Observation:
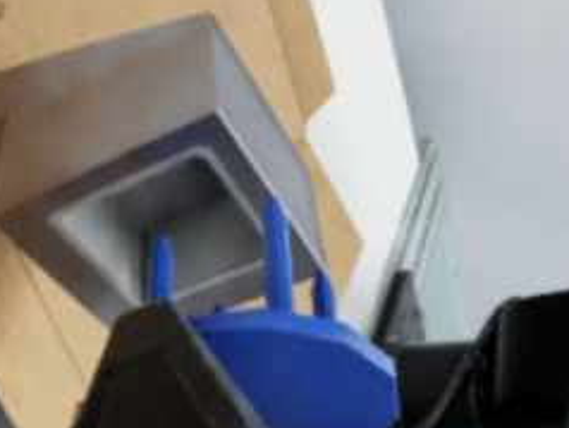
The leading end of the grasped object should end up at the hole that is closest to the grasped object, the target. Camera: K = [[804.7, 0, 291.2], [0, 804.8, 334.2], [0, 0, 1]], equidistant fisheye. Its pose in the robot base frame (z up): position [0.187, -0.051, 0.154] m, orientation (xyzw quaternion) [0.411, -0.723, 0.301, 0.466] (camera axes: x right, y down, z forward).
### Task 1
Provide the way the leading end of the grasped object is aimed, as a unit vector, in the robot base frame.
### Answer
[0.47, -0.85, -0.24]
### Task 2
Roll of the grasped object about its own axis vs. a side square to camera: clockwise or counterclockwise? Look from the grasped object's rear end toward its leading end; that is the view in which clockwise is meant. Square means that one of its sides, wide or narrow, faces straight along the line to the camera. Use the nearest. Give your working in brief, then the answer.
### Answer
Across its leading end, its midline runs from (186, 276) to (304, 235)
Square to the camera, that would run from (177, 259) to (309, 254)
So it's rolled about 25° counterclockwise
=> counterclockwise
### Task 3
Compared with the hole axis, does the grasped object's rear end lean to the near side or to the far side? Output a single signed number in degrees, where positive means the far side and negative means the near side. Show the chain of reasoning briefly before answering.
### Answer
Leading end at (243, 256)
30 mm back along its center line: (248, 380)
If it were straight, that would be at (256, 380)
The difference has a component of 0.5 px to the near side
At about 2.99 px/mm, that's 0.5 / 2.99 = 0.2 mm
Its rear end leans asin(0.2 / 30) = 0° that way
=> 0
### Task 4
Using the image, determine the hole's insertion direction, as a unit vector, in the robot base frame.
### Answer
[0.48, -0.83, -0.29]
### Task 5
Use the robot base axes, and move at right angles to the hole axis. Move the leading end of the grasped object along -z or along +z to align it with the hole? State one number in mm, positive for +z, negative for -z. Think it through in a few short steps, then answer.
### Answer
Move right ≈ -14.9 mm, along [-0.21, -0.43, 0.88]
Move to the far side ≈ -2.0 mm, along [-0.85, -0.37, -0.38]
z: -14.9 × 0.88 + -2.0 × -0.38 = -12.4 mm
=> -12.4
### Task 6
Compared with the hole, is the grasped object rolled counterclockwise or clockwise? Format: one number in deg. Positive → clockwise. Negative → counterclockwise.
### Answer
0
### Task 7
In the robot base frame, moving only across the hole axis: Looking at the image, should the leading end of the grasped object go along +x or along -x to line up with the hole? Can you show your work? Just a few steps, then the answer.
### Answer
Move right ≈ -14.9 mm, along [-0.21, -0.43, 0.88]
Move to the far side ≈ -2.0 mm, along [-0.85, -0.37, -0.38]
x: -14.9 × -0.21 + -2.0 × -0.85 = 4.8 mm
=> +x
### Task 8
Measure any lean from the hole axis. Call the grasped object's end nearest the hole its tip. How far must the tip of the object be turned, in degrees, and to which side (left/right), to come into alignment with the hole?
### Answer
3 degrees, left
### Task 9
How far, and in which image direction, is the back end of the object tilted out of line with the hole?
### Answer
3° to the left
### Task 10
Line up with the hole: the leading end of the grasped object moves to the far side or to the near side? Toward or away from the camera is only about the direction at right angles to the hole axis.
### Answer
near side
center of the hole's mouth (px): (169, 236)
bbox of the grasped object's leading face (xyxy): [153, 192, 328, 311]
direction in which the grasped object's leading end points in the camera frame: [-0.06, -0.81, 0.59]
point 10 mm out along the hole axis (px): (170, 273)
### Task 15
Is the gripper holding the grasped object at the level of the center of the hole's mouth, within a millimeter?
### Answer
no
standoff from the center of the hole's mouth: 5.0 mm
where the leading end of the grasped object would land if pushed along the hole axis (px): (241, 238)
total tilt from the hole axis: 3 degrees
